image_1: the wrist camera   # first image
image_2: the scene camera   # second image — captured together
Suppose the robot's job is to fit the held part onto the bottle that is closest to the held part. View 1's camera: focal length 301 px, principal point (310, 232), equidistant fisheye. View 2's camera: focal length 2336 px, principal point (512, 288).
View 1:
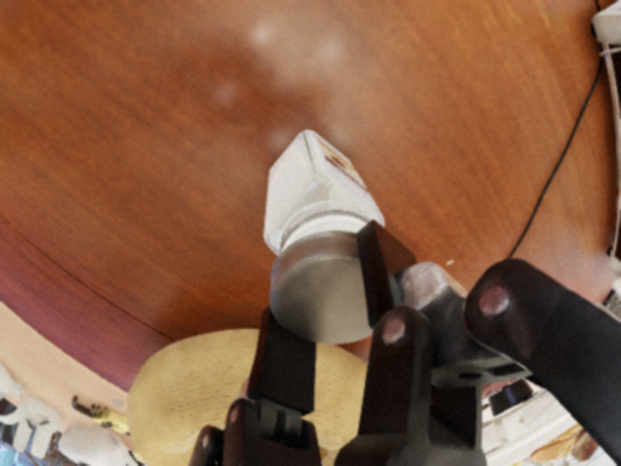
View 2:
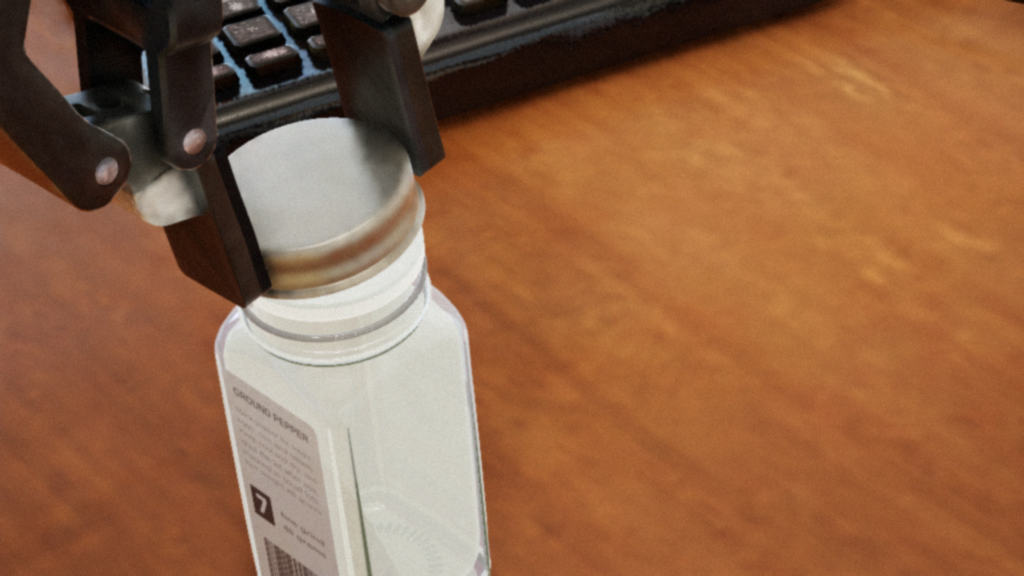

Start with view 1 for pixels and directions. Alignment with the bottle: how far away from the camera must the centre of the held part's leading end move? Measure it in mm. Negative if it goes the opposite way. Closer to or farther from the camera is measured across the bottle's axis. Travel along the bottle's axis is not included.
-1.6
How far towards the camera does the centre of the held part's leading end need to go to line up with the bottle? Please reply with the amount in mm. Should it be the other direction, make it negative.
+1.6
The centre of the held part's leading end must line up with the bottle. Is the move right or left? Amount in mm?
right, 1.3 mm
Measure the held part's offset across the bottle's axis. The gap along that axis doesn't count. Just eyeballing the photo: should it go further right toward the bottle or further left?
It should go further right.
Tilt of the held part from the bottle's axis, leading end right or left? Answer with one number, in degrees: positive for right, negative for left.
+7
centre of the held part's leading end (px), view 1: (333, 282)
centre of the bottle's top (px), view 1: (334, 269)
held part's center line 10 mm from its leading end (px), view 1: (334, 303)
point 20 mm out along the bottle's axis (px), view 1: (344, 309)
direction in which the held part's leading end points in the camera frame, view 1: [0.03, -0.55, 0.84]
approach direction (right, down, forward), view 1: [-0.09, -0.54, 0.84]
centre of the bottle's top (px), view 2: (326, 240)
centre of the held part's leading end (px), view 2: (317, 227)
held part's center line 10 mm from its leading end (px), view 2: (306, 189)
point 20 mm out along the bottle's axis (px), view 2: (315, 163)
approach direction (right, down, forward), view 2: [0.06, 0.76, 0.65]
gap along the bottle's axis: 5.0 mm
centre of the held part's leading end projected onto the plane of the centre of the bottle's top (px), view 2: (320, 246)
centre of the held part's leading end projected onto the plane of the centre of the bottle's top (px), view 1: (331, 273)
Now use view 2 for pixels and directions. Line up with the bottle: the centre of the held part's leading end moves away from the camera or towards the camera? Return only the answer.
away
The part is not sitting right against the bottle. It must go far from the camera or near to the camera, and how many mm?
Far from the camera, by 1.6 mm.
